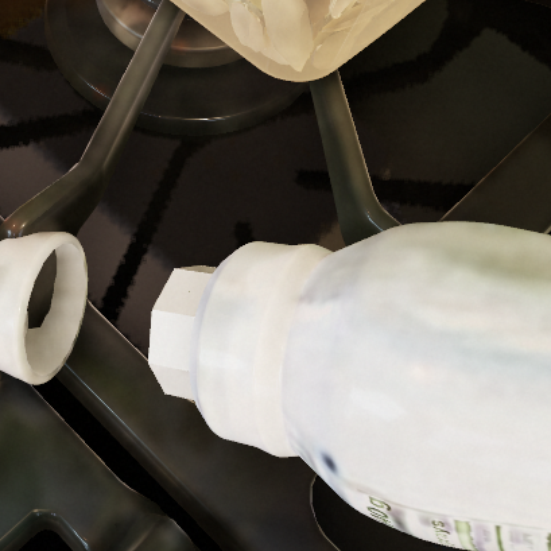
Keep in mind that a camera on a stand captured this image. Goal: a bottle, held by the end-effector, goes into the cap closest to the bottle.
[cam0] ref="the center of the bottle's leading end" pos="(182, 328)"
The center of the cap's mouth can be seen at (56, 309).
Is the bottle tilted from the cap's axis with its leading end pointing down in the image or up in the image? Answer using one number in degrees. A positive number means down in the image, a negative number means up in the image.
1
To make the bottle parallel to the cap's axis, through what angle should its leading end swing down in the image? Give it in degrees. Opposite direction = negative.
-1
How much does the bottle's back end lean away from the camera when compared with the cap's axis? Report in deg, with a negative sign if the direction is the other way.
-13
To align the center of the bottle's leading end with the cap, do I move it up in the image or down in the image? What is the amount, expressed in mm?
1.5 mm down
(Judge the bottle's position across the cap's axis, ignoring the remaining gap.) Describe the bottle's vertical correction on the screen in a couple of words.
Move it down
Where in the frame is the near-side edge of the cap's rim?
(27, 303)
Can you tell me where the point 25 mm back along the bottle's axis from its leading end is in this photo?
(300, 350)
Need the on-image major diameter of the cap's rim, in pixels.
134
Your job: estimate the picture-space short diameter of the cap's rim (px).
54
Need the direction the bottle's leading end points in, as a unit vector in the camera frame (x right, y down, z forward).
[-0.86, -0.11, 0.50]
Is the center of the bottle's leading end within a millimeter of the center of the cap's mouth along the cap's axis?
No
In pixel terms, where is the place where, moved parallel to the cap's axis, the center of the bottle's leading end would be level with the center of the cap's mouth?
(58, 302)
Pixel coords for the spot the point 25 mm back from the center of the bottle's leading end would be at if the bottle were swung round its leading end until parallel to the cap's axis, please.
(307, 354)
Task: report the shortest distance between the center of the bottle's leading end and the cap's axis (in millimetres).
1.5
